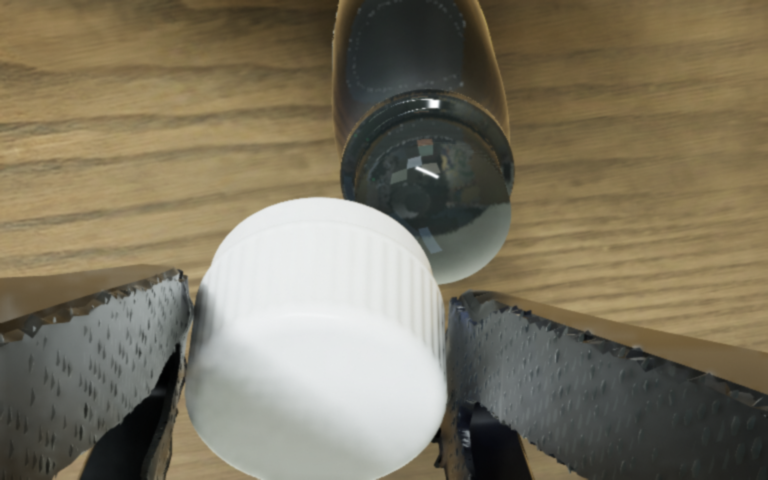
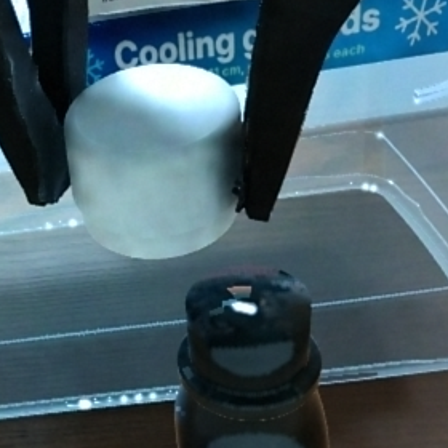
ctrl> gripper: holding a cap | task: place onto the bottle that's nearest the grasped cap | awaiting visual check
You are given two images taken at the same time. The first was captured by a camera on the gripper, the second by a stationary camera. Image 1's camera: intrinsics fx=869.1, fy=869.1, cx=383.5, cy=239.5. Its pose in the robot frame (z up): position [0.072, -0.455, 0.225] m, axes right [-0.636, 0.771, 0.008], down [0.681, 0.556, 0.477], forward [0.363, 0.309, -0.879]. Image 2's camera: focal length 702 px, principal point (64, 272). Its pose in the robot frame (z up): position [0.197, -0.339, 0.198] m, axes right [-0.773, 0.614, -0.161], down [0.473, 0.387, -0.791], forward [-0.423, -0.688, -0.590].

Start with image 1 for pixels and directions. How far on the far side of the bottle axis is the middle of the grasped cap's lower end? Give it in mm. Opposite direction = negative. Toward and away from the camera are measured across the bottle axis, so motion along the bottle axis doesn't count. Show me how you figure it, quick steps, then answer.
Image 1: leading end at (322, 288), bottle at (432, 218)
Image 2: leading end at (159, 204), bottle at (247, 301)
Let g be the gap along the axis, d the offset away from image 1's camera, and s the offset to the right in image 1
s ≈ -15.6 mm
In image 1 it looks 7.1 mm out along the axis: 0.46 g + 0.88 d + 0.11 s = 7.1
In image 2 it looks 17.8 mm out along the axis: 0.77 g - 0.64 d = 17.8
Solving: g = 21.9 mm, d = -1.4 mm
Answer: -1.4

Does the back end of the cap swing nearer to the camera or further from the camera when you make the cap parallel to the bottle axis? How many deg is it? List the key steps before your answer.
If it were straight, the cap would be seen about 32° from end-on
It's seen about 40° from end-on
Its back end leans 40 - 32 = 8° further from the camera, so its leading end points nearer to the camera
Answer: Nearer, 8°
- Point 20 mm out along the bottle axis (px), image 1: (441, 287)
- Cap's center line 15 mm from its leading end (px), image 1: (318, 371)
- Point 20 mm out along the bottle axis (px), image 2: (246, 215)
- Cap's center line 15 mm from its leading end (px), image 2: (152, 138)
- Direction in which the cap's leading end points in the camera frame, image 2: [0.17, 0.69, 0.70]
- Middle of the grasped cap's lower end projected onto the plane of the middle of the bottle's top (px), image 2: (168, 296)
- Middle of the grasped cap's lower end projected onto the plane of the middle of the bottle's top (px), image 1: (329, 211)
